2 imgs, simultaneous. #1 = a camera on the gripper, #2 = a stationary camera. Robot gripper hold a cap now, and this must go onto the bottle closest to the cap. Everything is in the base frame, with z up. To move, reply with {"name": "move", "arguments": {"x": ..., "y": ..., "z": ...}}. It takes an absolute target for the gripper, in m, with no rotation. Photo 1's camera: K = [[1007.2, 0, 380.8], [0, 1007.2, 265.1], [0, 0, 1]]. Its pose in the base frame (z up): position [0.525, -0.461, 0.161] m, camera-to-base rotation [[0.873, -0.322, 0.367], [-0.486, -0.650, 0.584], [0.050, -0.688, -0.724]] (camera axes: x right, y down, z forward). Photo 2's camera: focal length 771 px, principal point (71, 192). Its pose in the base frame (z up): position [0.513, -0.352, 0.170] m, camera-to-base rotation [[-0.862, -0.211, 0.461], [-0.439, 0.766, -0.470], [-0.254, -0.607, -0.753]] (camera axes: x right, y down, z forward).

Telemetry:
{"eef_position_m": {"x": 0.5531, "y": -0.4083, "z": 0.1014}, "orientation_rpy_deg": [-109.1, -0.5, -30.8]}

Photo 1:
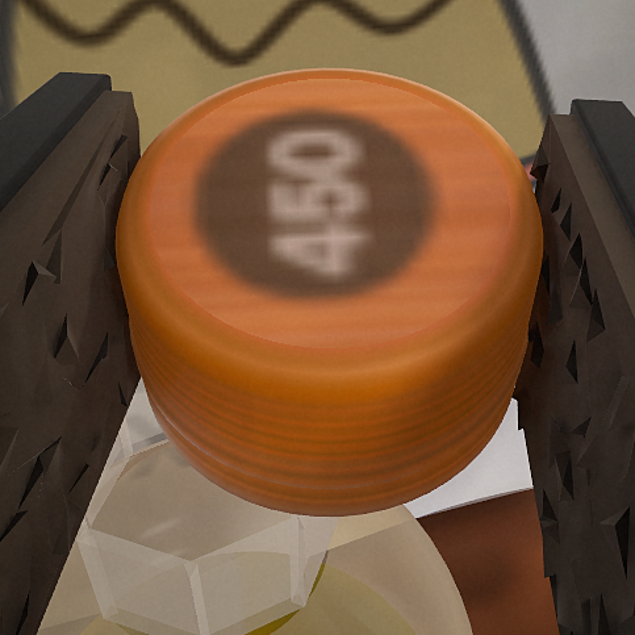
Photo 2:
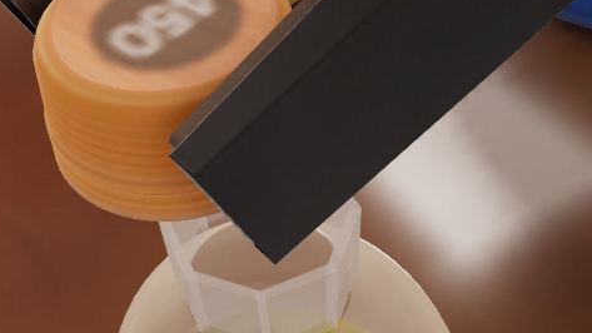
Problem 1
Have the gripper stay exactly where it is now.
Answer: {"name": "move", "arguments": {"x": 0.5531, "y": -0.4083, "z": 0.1014}}
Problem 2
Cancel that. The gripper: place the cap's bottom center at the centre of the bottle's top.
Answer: {"name": "move", "arguments": {"x": 0.5410, "y": -0.4052, "z": 0.0910}}
